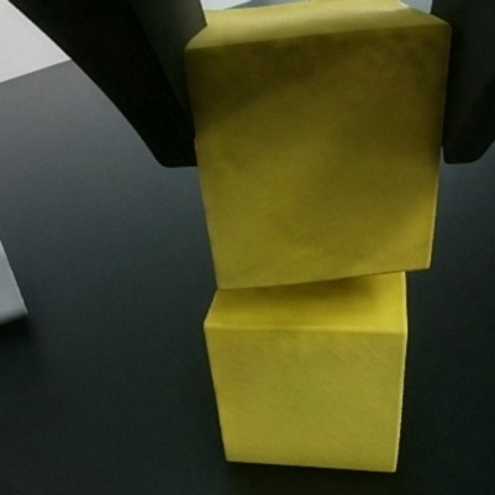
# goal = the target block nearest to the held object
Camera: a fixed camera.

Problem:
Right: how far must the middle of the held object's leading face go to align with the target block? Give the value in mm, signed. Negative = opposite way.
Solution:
-0.1
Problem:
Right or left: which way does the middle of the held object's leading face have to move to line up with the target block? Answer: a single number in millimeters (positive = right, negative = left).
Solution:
-0.1
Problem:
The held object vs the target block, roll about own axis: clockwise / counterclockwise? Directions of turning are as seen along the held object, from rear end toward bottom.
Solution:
Counterclockwise
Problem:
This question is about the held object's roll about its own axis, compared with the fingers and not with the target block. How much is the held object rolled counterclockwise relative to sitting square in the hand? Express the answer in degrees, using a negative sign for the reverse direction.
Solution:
+7
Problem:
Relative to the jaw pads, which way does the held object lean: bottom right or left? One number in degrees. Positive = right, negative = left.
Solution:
0
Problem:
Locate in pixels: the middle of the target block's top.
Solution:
(311, 273)
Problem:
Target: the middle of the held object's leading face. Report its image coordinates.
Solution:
(310, 234)
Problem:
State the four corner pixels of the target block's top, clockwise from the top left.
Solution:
(238, 231), (403, 232), (407, 329), (199, 323)
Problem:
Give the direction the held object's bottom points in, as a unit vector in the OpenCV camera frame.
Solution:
[0.07, 0.80, 0.60]
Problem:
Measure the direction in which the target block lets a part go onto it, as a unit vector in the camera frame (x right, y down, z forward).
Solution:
[0.07, 0.79, 0.61]
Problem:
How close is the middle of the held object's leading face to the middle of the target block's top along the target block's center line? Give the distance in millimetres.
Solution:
8.1 mm
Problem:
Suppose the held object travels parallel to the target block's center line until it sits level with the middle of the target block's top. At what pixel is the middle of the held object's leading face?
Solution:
(311, 274)
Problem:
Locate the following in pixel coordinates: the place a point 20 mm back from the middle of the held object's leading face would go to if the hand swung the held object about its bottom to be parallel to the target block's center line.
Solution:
(306, 118)
